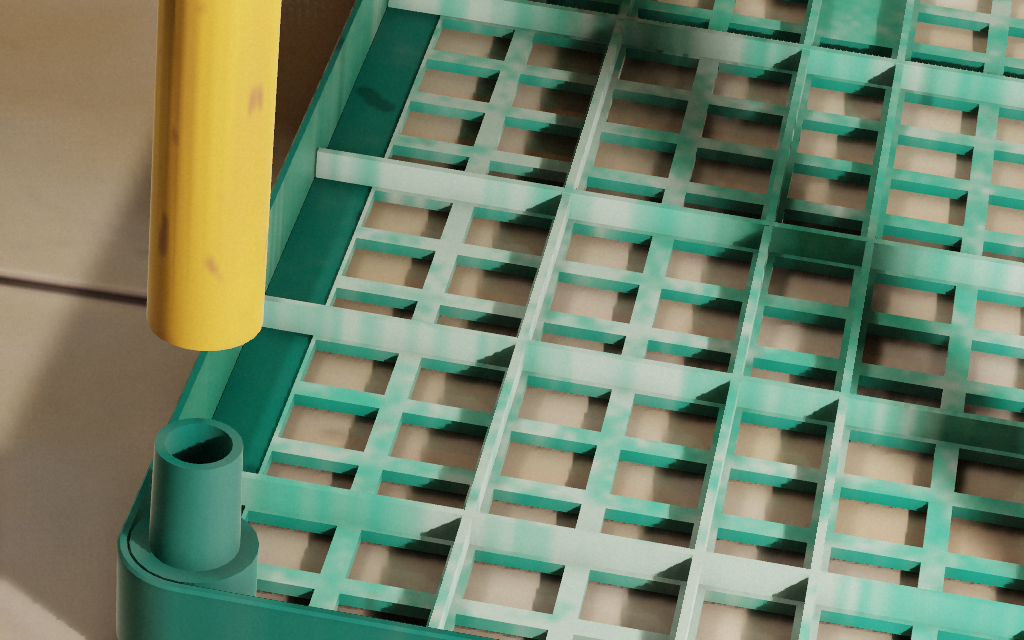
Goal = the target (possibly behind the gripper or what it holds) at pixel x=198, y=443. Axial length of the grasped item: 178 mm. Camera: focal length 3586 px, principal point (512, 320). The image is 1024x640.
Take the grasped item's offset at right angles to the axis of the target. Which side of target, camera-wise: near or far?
Near.
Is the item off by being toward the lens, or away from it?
Toward the lens, 11 mm.
